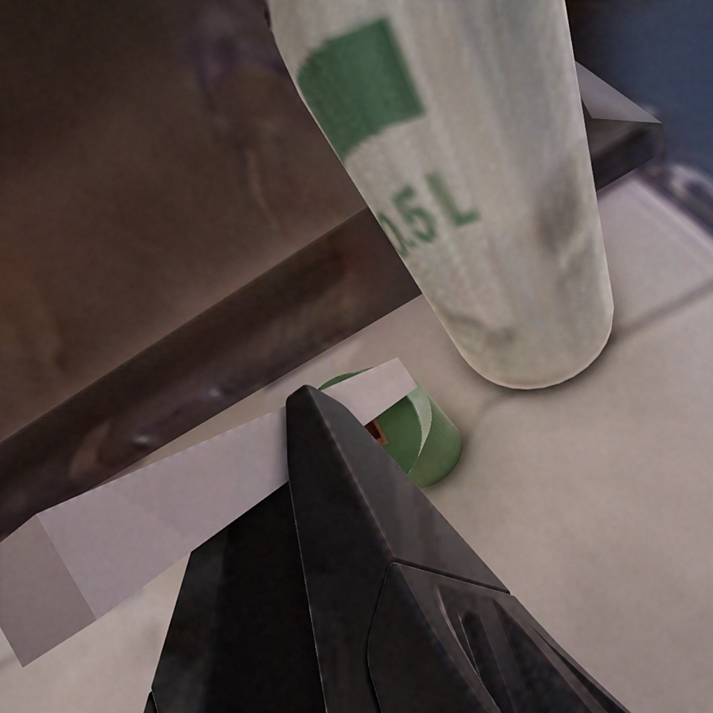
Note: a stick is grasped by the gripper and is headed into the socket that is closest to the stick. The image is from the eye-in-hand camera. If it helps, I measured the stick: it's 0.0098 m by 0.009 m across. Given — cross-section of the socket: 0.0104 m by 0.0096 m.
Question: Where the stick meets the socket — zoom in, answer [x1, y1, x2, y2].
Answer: [280, 220, 550, 490]
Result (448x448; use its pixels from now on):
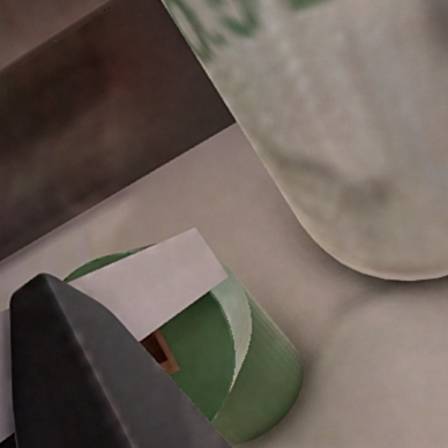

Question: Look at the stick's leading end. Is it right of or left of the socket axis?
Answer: right

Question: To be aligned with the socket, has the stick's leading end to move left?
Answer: yes

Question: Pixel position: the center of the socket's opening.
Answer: (131, 355)

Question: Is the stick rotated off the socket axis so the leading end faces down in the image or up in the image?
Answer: up

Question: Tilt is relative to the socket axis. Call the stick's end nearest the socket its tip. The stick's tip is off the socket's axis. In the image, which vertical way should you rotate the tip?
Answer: Down

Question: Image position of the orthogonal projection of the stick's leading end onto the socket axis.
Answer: (120, 364)

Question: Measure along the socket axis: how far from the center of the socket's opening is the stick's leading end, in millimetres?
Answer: Unclear when looking along the axis: probably 0 to 15 mm. A side view would settle it.

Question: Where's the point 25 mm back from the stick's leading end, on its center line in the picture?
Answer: (134, 299)

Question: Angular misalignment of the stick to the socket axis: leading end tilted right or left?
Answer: right

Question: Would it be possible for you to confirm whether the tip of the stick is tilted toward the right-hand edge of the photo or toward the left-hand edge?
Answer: It is tilted toward the right-hand edge.

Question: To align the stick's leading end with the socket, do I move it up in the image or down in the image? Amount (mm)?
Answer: 15.3 mm down

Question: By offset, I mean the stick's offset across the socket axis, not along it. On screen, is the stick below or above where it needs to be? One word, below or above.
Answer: above

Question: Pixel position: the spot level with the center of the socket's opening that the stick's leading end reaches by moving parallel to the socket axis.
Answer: (194, 265)

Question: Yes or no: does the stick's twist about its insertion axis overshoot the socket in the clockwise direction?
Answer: No

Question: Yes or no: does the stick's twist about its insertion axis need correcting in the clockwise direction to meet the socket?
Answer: Yes

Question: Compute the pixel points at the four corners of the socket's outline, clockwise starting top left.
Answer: (91, 343), (144, 315), (172, 367), (118, 394)
